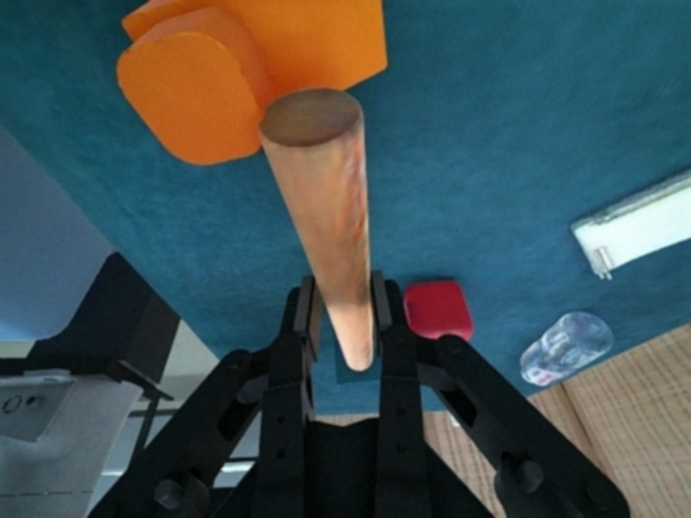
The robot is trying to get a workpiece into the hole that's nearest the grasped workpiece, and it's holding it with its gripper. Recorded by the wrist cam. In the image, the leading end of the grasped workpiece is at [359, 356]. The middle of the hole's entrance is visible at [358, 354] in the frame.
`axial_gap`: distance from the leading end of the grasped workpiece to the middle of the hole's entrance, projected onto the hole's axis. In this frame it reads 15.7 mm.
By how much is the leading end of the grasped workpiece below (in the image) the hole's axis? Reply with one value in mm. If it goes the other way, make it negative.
3.0
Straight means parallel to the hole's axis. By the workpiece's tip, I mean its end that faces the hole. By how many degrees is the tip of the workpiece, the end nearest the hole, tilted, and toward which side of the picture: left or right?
1.5° to the right
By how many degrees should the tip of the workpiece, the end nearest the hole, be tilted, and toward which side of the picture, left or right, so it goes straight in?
1.5° to the left
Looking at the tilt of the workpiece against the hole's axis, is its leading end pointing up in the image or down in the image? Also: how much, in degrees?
Down, 9.5°
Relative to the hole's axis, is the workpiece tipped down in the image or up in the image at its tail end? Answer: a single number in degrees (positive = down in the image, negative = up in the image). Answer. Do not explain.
-9.5
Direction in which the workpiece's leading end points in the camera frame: [0.09, 0.52, 0.85]
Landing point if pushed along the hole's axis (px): [359, 357]
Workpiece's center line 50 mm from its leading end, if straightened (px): [357, 352]
